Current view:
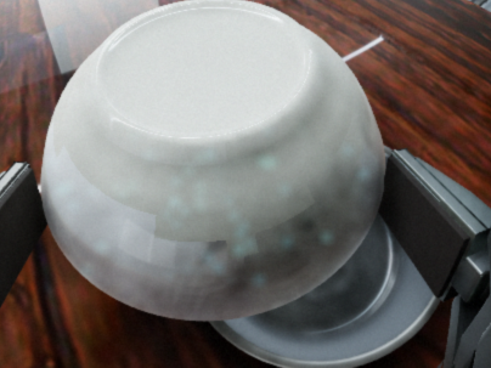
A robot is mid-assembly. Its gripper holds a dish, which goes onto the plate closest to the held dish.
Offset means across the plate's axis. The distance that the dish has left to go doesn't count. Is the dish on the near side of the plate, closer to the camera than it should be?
No
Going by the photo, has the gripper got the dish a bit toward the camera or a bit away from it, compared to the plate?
A bit away from the camera, 19 mm.
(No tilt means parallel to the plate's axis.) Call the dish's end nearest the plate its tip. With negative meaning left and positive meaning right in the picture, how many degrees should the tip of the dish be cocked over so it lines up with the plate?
-1.5°
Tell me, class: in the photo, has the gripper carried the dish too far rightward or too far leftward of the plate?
It has carried it too far leftward.
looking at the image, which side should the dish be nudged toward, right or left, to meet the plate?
right
